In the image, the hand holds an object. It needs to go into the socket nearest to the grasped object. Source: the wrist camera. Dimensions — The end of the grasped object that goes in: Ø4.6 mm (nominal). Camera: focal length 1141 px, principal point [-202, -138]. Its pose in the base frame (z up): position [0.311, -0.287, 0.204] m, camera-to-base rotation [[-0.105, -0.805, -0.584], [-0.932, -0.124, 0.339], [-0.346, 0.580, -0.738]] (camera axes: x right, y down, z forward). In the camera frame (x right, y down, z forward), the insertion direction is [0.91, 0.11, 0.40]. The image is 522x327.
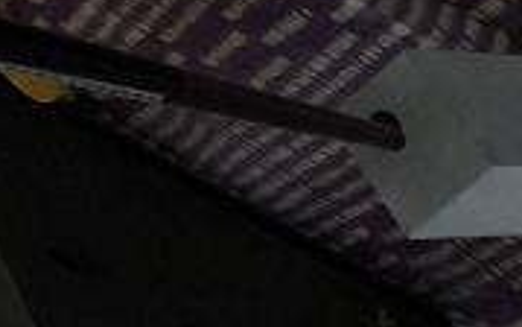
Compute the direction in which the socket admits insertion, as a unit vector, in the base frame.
[-0.41, -0.73, -0.55]

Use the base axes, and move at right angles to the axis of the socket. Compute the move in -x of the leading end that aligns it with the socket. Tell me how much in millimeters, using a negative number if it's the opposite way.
3

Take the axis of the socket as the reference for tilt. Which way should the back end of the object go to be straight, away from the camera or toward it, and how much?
Away from the camera, 10 degrees.

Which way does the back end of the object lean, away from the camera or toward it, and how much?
Toward the camera, 10 degrees.

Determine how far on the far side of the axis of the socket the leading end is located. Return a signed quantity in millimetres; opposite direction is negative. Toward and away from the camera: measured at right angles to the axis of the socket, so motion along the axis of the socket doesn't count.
-6

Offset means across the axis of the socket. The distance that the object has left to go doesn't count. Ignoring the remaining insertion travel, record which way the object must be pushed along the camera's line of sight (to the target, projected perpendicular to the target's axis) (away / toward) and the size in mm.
Away, 6 mm

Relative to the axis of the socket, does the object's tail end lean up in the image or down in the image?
Up

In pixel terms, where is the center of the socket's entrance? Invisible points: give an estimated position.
[384, 130]

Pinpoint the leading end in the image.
[399, 141]

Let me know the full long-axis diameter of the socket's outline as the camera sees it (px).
38

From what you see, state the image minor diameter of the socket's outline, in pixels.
31

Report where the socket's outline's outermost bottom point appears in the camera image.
[386, 149]

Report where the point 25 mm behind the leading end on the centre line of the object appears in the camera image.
[297, 116]

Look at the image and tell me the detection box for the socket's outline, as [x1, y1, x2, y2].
[368, 111, 400, 149]

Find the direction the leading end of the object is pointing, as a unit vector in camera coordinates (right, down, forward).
[0.81, 0.26, 0.52]

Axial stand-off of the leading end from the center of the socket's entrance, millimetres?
4 mm

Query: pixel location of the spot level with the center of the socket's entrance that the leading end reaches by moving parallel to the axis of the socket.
[419, 141]

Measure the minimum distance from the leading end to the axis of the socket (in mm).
6
